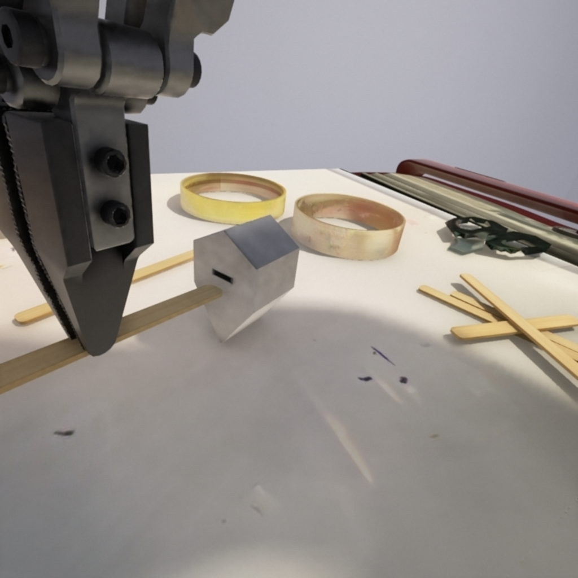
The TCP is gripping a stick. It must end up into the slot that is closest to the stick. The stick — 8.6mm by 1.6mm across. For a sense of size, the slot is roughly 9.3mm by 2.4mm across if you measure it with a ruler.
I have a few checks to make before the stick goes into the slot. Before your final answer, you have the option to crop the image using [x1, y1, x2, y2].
[150, 250, 270, 370]
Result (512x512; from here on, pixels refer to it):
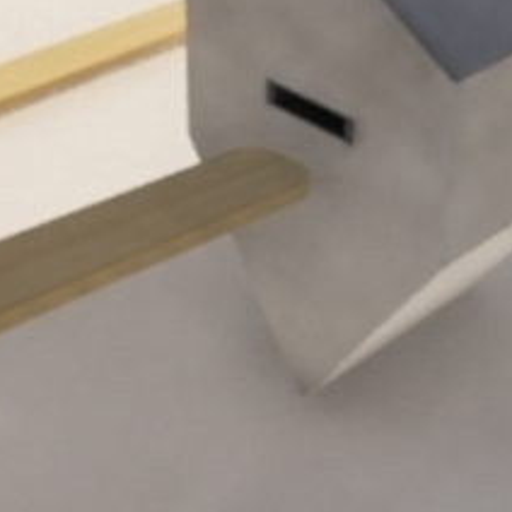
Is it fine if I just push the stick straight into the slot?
Not yet. Swing the stick's rear end 3° toward the bottom of the picture and 4° away from the viewer, pivoting on its leading end. Move the stick 3.7 mm toward the top of the picture and 3.3 mm away from the viewer. Then push it straight in.
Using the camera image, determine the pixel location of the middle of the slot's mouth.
[309, 111]
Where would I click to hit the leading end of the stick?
[288, 165]
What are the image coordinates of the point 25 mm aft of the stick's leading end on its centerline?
[61, 259]
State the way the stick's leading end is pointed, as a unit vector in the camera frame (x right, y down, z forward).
[0.54, -0.29, 0.79]
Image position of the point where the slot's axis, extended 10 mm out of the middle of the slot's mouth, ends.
[231, 148]
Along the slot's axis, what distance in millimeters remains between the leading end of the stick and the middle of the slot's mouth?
7.7 mm
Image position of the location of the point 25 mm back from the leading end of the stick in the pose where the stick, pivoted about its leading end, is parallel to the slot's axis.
[59, 281]
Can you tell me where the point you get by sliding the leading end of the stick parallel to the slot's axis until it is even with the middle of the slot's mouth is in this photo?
[347, 136]
